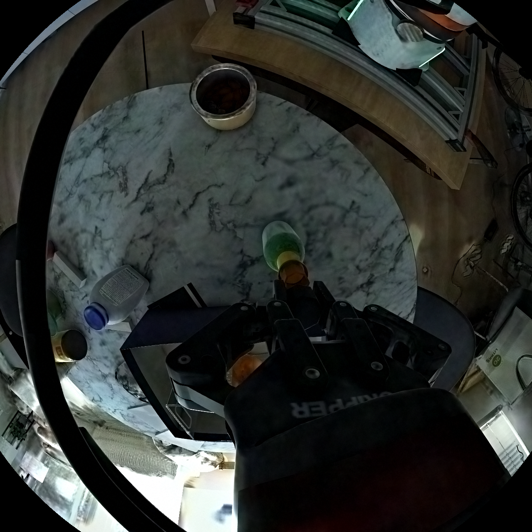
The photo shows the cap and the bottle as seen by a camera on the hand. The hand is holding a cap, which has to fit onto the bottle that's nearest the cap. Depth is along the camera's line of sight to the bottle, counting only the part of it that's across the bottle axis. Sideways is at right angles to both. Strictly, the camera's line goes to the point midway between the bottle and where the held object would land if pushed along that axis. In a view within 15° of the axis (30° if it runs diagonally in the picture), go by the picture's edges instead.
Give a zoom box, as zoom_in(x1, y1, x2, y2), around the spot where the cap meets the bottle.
zoom_in(240, 240, 340, 340)
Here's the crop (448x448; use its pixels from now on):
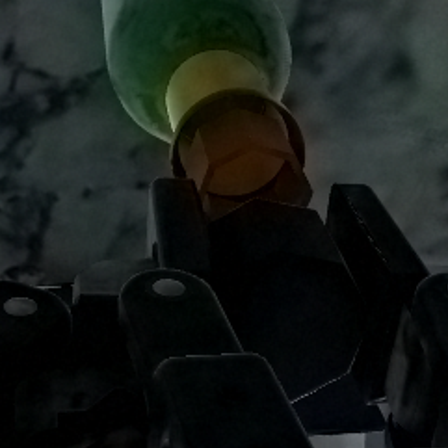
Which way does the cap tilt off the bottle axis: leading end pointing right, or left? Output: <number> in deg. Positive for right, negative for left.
0
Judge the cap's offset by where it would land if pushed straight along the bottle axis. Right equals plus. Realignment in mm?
2.9 mm
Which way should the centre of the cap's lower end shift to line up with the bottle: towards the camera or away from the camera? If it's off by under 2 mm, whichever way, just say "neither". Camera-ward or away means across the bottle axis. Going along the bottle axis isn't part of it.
towards
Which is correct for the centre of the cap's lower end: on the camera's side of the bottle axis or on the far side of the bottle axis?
far side
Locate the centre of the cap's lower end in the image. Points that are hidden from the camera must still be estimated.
[261, 266]
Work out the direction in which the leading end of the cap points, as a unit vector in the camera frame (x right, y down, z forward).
[-0.04, -0.34, 0.94]
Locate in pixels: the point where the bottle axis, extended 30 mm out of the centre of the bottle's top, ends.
[285, 281]
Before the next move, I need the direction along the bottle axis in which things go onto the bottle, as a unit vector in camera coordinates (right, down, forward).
[-0.04, -0.35, 0.94]
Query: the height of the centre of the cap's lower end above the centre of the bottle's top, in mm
19.2
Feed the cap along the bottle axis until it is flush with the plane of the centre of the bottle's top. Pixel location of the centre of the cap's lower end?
[243, 215]
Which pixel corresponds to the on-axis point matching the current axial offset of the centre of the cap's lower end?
[273, 248]
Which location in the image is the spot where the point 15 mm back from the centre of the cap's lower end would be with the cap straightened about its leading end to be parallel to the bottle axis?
[277, 314]
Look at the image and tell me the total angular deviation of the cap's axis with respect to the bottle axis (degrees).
1
